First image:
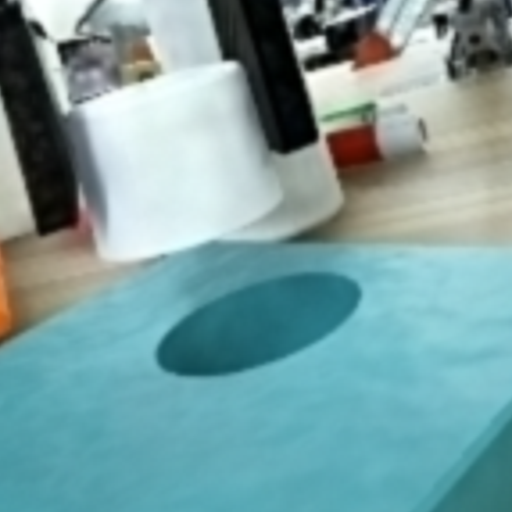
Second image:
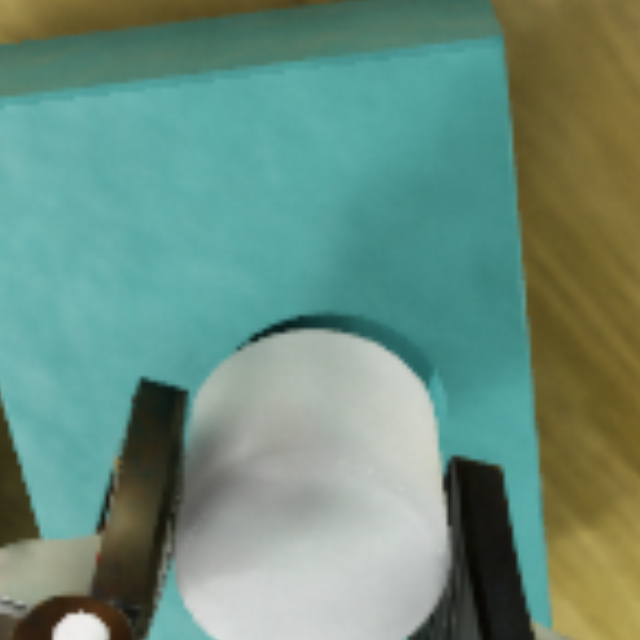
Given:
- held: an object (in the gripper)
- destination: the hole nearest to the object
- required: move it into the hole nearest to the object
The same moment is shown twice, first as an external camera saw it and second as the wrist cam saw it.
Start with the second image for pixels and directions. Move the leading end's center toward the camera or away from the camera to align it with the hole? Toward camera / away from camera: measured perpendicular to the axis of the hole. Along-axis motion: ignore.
Away
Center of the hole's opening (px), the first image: [258, 319]
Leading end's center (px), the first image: [191, 222]
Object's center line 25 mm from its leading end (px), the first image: [154, 89]
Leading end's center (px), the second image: [312, 433]
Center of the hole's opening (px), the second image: [328, 413]
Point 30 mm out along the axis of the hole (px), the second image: [327, 555]
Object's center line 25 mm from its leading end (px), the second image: [312, 567]
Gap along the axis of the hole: 17.4 mm
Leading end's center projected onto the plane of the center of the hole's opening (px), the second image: [314, 360]
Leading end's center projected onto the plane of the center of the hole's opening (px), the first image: [219, 316]
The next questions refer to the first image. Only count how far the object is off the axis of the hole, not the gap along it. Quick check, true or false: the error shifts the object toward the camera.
False
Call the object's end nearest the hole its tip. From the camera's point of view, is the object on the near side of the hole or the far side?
The far side.
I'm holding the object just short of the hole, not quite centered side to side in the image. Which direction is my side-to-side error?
Leftward.
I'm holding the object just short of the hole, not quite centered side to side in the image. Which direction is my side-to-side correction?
Rightward.
